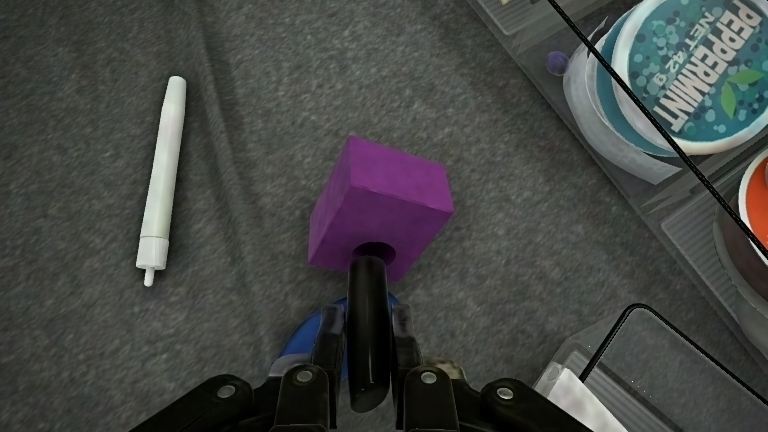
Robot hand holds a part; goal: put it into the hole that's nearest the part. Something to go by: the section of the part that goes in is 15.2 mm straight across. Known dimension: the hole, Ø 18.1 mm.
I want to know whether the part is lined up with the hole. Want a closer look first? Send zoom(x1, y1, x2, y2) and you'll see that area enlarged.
zoom(260, 170, 470, 380)
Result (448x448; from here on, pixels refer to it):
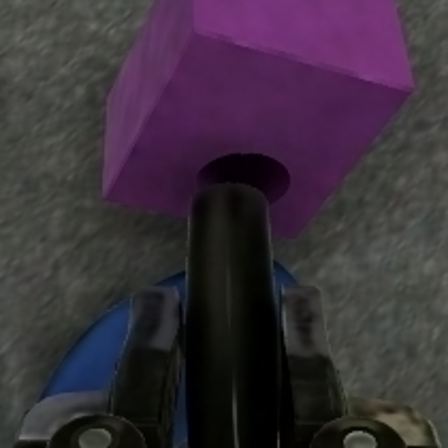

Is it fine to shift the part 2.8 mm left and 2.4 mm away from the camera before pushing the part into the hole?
No. That move goes the wrong way. Swing the part's back end 2° right and 5° towards the camera, pivoting on its leading end. Shift the part 2.8 mm right and 2.4 mm away from the camera. Then slide it straight in.
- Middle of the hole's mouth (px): (242, 183)
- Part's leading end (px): (228, 202)
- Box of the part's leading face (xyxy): [189, 181, 267, 221]
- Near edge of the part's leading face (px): (227, 181)
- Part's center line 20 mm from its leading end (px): (230, 303)
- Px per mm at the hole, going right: 5.3
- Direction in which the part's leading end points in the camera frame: [-0.03, -0.80, 0.60]
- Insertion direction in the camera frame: [-0.07, -0.73, 0.67]
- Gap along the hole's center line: 6.1 mm
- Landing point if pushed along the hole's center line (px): (227, 176)
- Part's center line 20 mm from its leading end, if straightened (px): (233, 297)
